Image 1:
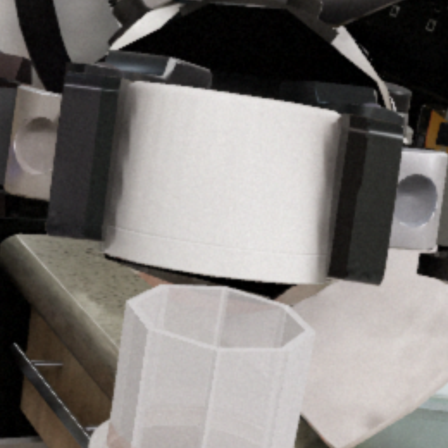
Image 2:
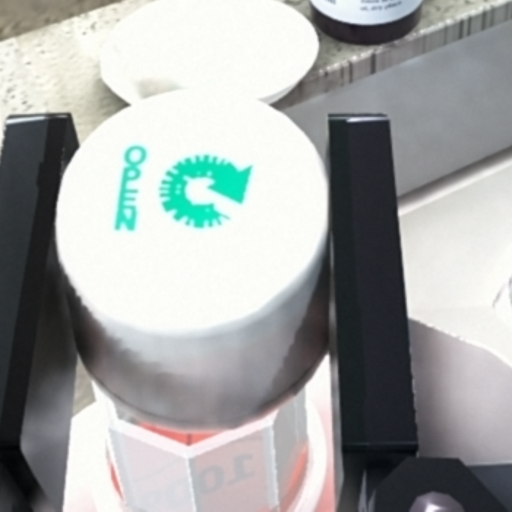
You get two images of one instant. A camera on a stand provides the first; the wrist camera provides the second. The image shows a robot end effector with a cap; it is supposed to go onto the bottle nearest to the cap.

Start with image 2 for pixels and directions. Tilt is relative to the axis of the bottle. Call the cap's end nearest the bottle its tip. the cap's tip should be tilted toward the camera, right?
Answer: yes
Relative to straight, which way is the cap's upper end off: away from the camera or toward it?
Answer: Its upper end is off toward the camera.
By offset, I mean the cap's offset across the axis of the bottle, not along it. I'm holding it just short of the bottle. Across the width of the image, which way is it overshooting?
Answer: To the right.
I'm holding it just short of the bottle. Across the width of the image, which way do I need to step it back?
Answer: To the left.
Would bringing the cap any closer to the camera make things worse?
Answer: No
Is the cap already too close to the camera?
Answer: No
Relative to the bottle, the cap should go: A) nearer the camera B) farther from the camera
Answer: A
